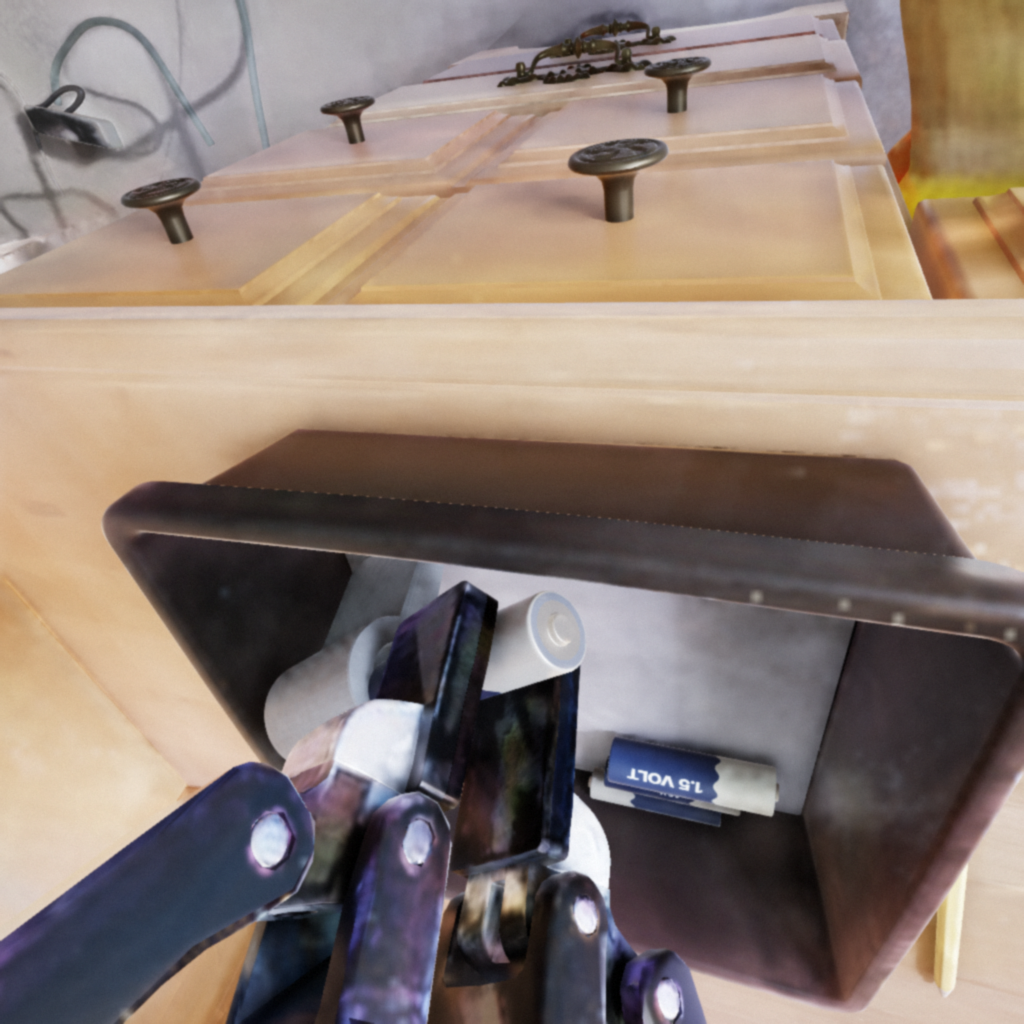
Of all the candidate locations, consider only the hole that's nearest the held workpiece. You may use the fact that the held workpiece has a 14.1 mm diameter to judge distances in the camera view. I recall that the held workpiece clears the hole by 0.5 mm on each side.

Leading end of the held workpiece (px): (395, 691)
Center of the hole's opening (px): (403, 674)
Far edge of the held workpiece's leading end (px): (419, 680)
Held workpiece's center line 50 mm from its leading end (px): (562, 628)
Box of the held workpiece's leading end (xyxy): [366, 659, 422, 725]
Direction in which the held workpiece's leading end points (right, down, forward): [-0.67, 0.38, 0.64]
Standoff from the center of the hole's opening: 0.09 cm
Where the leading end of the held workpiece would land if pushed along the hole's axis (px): (393, 692)
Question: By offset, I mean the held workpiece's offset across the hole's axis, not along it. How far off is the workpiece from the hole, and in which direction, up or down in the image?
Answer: 2.8 mm down
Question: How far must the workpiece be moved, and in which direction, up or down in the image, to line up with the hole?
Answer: 2.8 mm up
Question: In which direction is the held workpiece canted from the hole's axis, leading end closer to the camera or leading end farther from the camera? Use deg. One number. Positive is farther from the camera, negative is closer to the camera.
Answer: 0
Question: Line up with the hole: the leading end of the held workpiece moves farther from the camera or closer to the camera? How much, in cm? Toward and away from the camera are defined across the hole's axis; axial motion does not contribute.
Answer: Farther, 0.41 cm
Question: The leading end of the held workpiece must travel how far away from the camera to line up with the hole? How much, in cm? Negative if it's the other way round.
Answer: 0.41
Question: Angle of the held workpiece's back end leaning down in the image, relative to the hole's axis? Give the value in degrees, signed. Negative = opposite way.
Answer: 1
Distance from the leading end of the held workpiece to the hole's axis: 0.50 cm
